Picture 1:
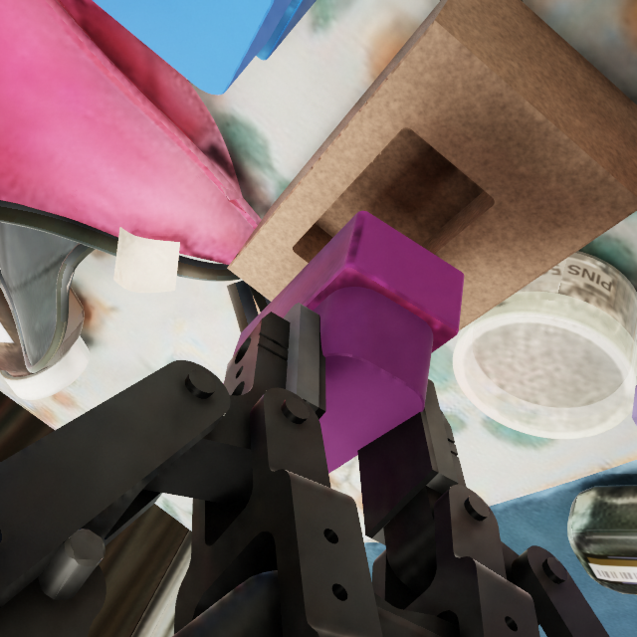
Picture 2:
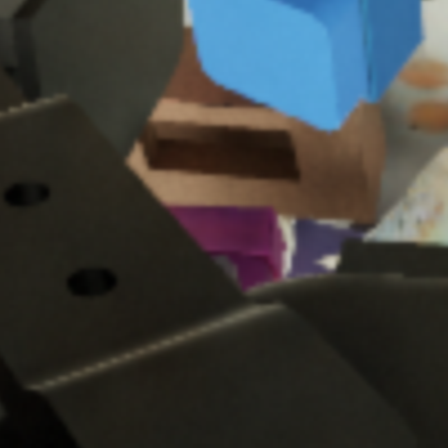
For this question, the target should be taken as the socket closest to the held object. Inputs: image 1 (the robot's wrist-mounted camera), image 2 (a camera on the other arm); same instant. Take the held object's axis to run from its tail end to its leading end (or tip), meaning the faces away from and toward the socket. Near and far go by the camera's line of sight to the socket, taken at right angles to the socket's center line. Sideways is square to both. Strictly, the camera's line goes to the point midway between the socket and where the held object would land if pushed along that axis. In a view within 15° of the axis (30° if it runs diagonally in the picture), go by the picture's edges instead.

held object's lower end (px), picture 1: x=343, y=307
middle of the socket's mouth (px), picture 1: x=384, y=227
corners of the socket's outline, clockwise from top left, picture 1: x=405, y=124, x=497, y=201, x=367, y=309, x=290, y=249
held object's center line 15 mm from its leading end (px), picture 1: x=332, y=350
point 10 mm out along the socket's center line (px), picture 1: x=373, y=248
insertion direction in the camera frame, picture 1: [0.37, -0.67, 0.65]
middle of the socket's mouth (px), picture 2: x=217, y=150
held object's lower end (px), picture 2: x=199, y=223
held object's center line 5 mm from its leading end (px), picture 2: x=197, y=235
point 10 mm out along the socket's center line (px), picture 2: x=211, y=170
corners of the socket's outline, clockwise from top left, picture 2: x=131, y=117, x=290, y=130, x=301, y=182, x=148, y=169
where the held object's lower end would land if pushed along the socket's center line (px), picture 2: x=217, y=151
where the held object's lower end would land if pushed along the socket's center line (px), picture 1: x=385, y=227

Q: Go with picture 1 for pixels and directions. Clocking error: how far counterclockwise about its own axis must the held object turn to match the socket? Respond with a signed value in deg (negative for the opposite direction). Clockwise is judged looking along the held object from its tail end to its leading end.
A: 0

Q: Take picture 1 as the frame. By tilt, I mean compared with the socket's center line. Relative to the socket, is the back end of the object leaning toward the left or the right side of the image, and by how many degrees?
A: Toward the right side, 11 degrees

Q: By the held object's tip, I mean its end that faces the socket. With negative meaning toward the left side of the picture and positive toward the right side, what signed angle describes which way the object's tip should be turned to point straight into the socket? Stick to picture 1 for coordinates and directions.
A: +11°

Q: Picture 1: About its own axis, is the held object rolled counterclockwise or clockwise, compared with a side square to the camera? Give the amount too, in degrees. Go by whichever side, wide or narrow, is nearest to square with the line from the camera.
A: 25 degrees clockwise

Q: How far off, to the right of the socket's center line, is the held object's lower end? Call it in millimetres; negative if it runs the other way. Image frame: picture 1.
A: 0.3

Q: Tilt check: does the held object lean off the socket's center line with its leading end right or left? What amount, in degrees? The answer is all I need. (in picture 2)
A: 7 degrees left

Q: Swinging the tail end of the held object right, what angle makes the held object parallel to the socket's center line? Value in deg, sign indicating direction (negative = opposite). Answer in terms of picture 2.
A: -7
